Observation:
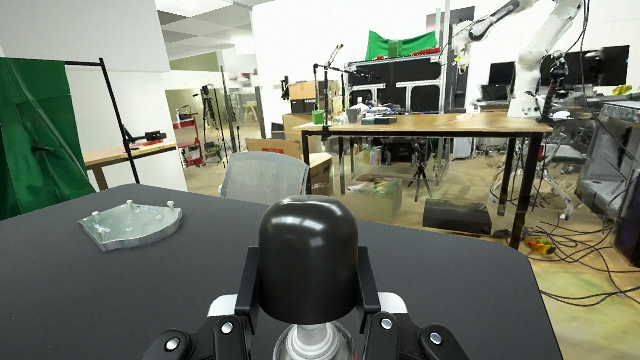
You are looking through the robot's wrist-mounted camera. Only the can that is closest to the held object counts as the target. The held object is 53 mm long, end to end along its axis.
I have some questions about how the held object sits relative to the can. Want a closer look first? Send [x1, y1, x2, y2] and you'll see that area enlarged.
[190, 150, 400, 360]
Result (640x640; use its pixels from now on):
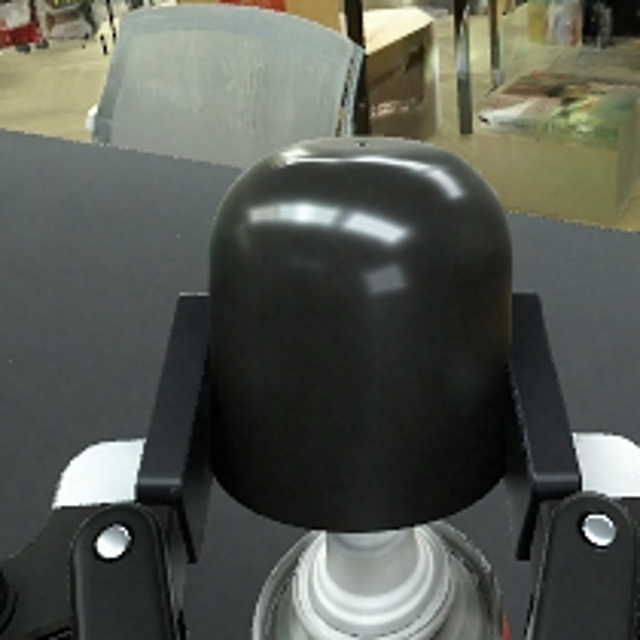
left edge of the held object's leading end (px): (210, 447)
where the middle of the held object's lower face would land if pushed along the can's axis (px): (371, 537)
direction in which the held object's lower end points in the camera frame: [-0.01, 1.00, 0.09]

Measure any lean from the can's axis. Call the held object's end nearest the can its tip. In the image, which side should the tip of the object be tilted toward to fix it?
Right

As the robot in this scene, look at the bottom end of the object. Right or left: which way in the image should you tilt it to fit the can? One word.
right
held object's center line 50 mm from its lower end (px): (361, 161)
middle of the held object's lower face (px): (361, 440)
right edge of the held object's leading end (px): (507, 433)
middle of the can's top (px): (367, 517)
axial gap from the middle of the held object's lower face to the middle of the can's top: 22.4 mm

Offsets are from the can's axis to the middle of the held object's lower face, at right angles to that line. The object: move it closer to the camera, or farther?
Farther

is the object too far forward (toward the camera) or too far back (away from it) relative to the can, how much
too far forward, 4.7 mm
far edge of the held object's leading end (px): (351, 375)

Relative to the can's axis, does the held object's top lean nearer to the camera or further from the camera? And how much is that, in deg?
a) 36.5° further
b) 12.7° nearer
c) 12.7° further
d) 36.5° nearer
c
